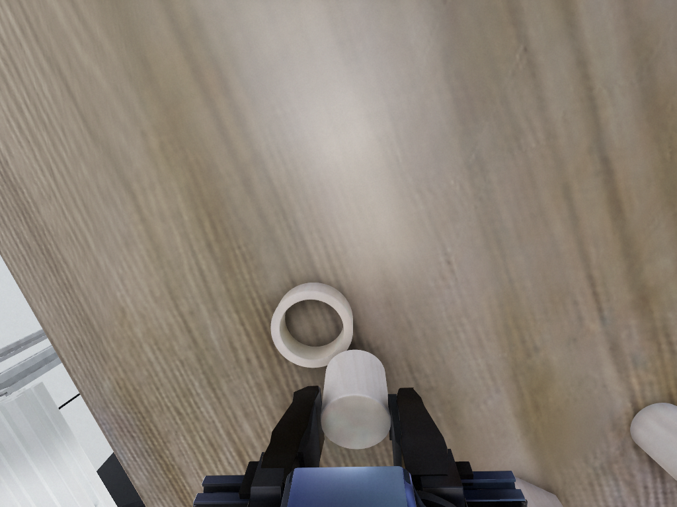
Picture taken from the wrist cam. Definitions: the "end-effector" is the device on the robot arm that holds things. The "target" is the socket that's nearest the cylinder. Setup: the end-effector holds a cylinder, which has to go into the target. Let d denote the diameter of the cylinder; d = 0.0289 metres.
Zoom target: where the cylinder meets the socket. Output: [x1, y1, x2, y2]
[260, 240, 490, 470]
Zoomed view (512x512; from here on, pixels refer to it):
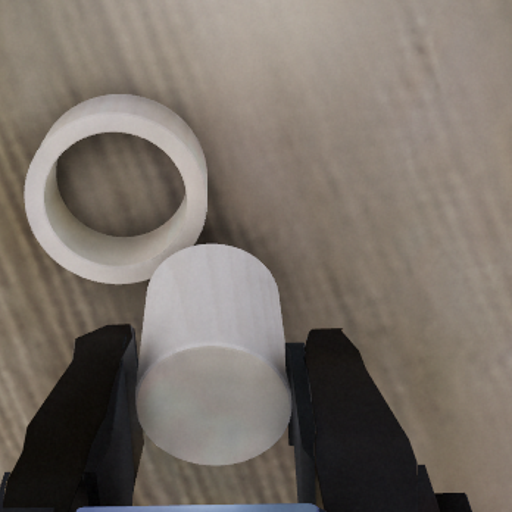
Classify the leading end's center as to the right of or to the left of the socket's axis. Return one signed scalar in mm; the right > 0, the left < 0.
24
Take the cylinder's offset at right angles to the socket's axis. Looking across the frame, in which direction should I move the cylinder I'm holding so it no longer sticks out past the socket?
To the left.
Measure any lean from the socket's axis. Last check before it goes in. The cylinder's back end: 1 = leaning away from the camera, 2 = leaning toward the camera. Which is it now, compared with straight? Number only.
1
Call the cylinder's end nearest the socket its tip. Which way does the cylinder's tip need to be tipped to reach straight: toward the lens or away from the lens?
Away from the lens, by 8°.
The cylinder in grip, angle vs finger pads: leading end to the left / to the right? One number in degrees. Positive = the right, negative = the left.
0
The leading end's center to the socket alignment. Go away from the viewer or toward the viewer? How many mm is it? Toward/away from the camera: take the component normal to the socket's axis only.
18 mm toward
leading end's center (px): (212,299)
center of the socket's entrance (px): (115,201)
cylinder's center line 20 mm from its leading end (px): (212,367)
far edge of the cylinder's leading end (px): (205,352)
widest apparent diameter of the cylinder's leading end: 132 px
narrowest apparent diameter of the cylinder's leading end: 109 px
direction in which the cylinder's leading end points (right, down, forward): [0.04, -0.33, 0.94]
